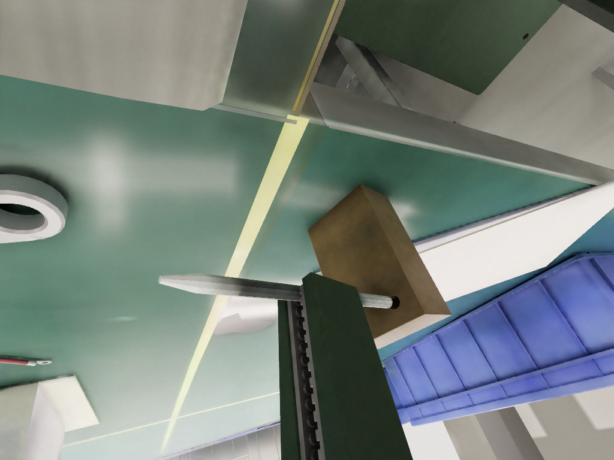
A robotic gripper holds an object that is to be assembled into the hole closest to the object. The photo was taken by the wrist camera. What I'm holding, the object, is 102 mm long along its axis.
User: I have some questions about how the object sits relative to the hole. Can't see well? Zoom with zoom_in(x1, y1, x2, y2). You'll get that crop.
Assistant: zoom_in(350, 250, 450, 350)
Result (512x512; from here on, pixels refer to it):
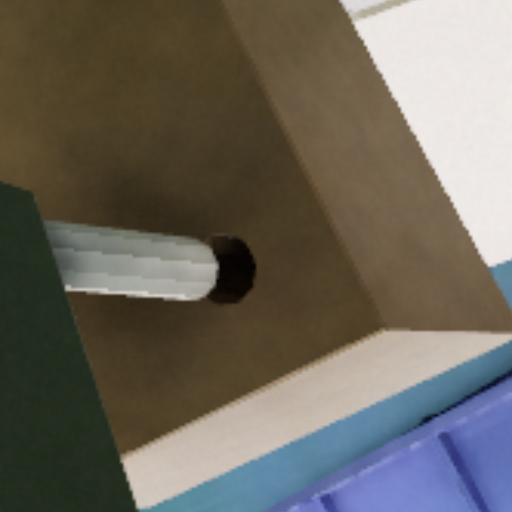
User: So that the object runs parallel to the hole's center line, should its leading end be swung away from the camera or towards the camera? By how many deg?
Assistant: 2 degrees away
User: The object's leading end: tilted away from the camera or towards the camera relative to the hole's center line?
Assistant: Towards
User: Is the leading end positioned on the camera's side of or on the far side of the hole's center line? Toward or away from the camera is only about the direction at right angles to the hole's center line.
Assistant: Far side
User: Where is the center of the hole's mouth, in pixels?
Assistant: (223, 268)
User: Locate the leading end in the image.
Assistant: (198, 269)
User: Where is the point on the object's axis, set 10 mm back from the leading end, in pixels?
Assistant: (132, 263)
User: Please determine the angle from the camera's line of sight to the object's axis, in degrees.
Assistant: 34
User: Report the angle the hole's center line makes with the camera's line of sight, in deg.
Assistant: 31
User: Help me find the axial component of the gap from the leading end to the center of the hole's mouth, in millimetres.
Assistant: 1
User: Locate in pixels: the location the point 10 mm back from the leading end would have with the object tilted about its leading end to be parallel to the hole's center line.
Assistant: (135, 265)
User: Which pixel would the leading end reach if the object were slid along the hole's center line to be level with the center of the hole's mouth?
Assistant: (202, 269)
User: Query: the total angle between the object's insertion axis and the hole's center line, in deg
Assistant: 2
